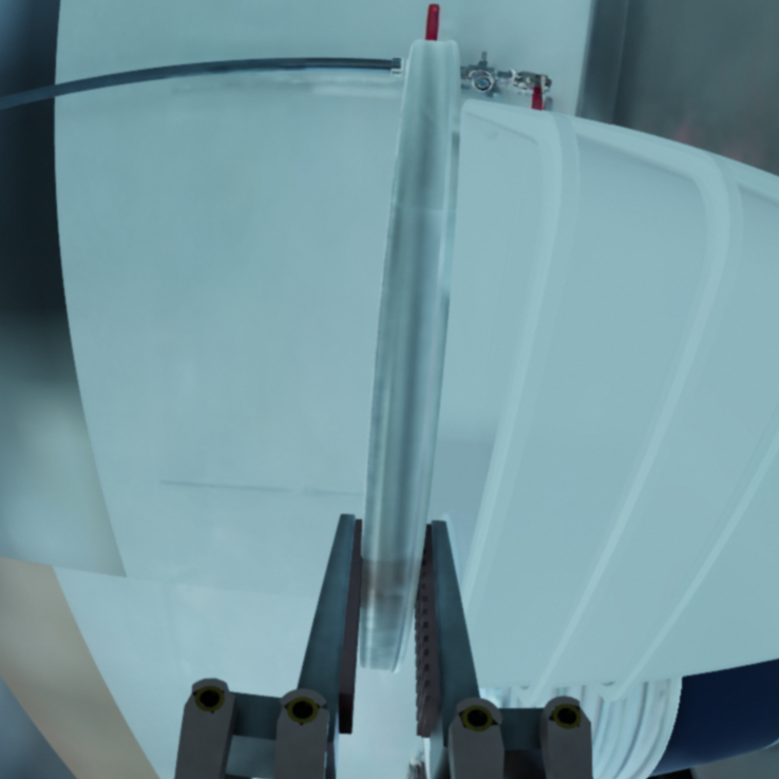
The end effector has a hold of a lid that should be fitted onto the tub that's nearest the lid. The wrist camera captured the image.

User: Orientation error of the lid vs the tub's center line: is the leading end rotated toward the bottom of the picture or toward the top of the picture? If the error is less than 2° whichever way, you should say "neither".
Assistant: neither
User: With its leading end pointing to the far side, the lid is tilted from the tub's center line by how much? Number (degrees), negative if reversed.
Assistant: 0
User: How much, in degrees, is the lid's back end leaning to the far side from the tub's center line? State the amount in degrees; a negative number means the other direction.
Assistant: 0
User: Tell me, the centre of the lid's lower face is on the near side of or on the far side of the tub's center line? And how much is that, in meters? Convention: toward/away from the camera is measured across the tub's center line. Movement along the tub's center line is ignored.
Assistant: Unclear from this view: somewhere between 0.0020 m to the near side and 0.0160 m to the far side. A closer look or another angle would help.
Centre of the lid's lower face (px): [415, 355]
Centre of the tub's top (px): [450, 362]
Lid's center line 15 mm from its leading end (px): [383, 353]
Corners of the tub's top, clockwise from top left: [461, 97], [566, 122], [429, 722], [420, 426]
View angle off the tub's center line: 83°
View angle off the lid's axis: 87°
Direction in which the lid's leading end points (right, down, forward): [0.99, 0.08, 0.08]
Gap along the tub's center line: 0.0164 m
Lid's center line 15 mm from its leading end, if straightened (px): [383, 353]
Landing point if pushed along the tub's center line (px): [449, 358]
